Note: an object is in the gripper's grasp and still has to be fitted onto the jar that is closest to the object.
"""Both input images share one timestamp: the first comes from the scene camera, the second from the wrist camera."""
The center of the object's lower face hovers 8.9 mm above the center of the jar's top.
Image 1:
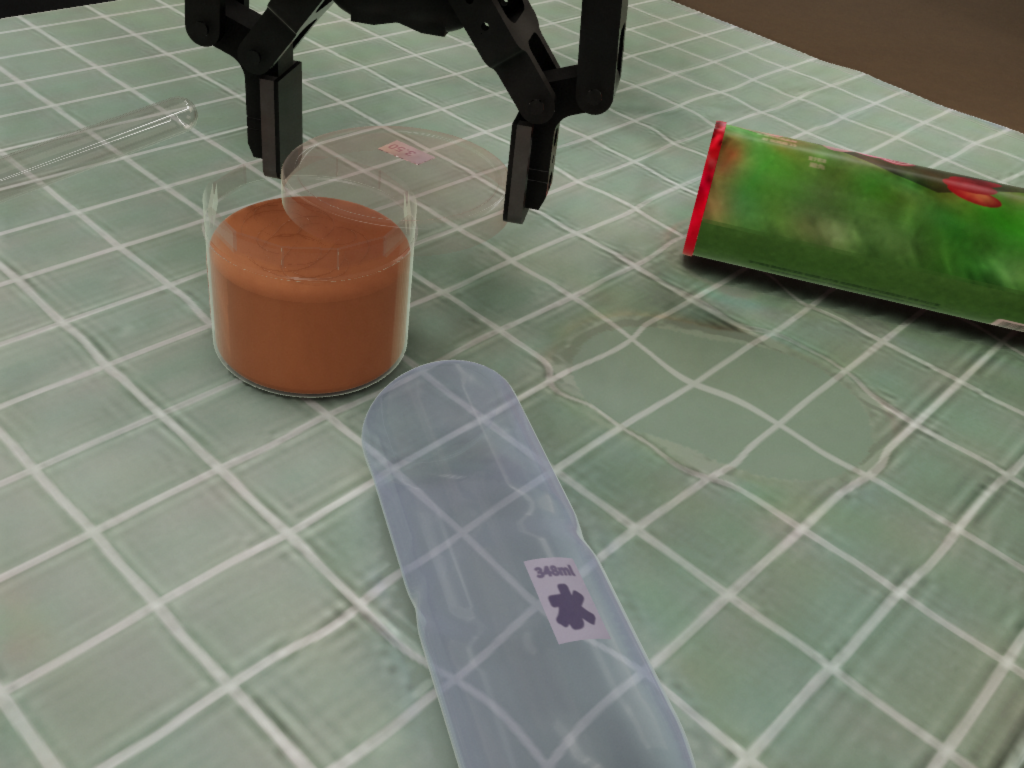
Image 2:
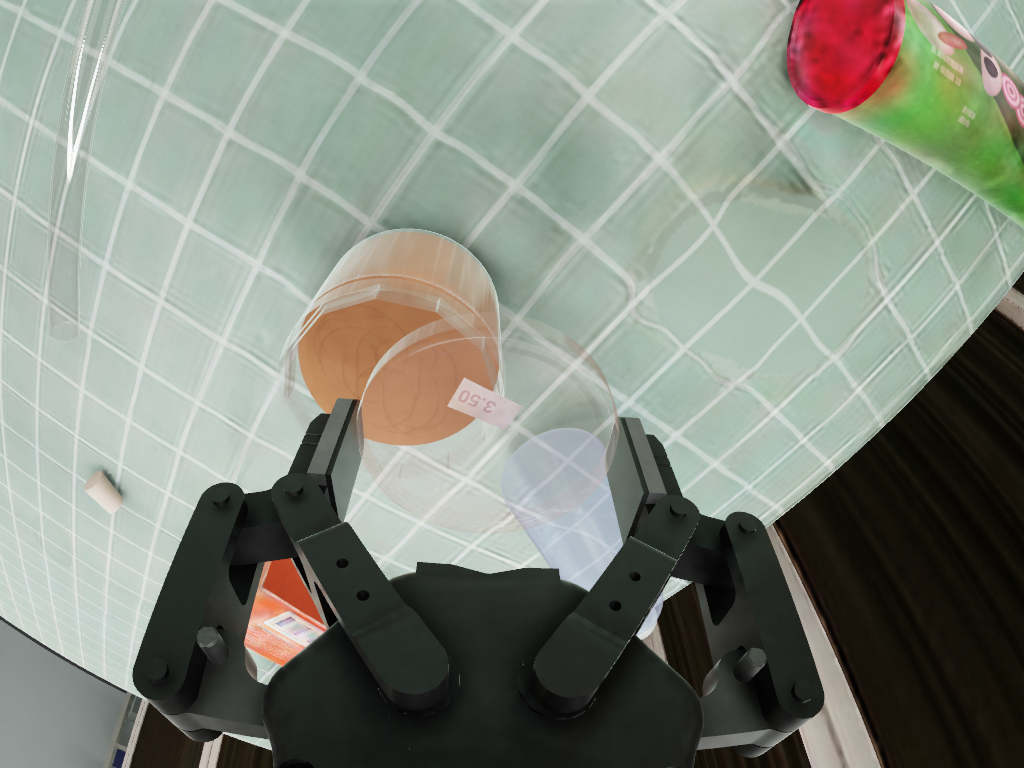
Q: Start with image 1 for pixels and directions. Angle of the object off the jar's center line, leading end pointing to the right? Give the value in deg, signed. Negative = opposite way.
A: 1
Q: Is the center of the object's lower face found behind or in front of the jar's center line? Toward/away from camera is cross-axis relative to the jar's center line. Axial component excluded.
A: in front
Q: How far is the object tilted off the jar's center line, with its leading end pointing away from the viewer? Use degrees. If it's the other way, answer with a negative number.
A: -1
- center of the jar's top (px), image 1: [312, 198]
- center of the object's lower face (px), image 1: [398, 198]
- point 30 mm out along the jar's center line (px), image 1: [312, 123]
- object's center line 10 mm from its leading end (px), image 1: [399, 173]
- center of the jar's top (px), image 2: [388, 398]
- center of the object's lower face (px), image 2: [487, 428]
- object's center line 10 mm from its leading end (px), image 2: [487, 447]
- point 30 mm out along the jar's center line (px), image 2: [372, 458]
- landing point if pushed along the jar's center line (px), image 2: [487, 411]
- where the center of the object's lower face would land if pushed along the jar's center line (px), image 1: [396, 220]
